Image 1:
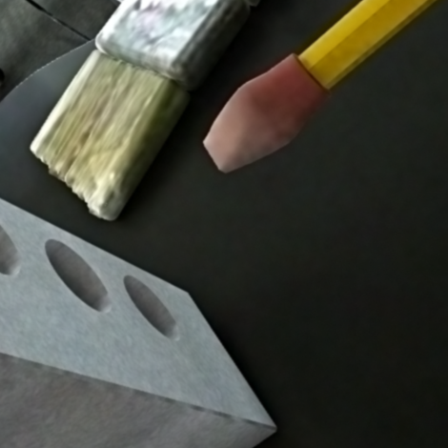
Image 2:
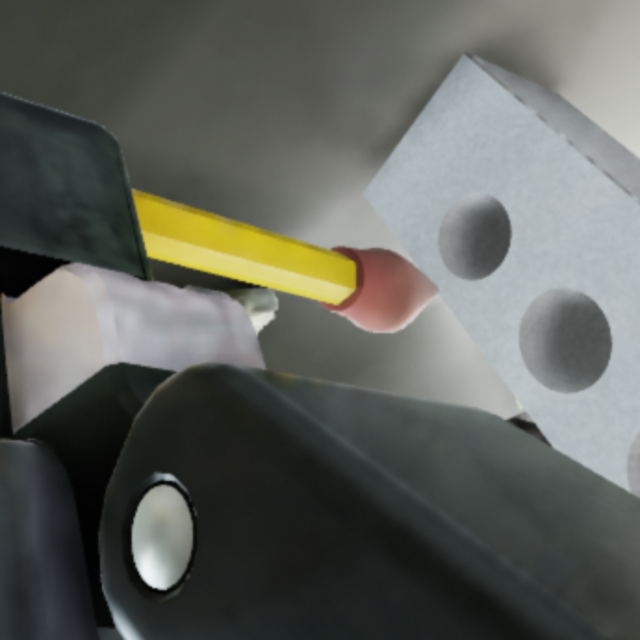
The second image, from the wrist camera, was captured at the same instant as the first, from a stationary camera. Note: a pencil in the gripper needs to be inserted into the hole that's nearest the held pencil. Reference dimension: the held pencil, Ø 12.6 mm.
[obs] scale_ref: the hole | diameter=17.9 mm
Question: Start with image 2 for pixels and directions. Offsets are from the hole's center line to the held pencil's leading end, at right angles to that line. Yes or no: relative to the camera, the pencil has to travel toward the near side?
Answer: Yes
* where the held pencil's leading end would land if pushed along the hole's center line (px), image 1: [82, 274]
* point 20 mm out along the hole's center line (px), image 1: [157, 205]
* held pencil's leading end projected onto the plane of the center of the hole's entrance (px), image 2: [552, 335]
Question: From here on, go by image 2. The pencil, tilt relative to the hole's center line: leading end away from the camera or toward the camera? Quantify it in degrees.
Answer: 9° away
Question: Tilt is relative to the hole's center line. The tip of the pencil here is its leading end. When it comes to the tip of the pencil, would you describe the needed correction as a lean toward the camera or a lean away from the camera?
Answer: Toward
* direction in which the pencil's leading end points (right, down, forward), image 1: [-0.64, 0.60, 0.47]
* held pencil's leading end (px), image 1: [213, 158]
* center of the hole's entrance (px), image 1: [78, 275]
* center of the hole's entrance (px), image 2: [563, 339]
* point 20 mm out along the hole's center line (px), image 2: [486, 320]
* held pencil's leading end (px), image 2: [422, 302]
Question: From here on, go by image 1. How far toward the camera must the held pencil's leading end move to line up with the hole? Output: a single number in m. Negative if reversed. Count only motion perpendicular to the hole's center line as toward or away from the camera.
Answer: 0.002
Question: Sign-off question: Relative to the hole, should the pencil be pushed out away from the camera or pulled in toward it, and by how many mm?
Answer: In toward the camera, 2 mm
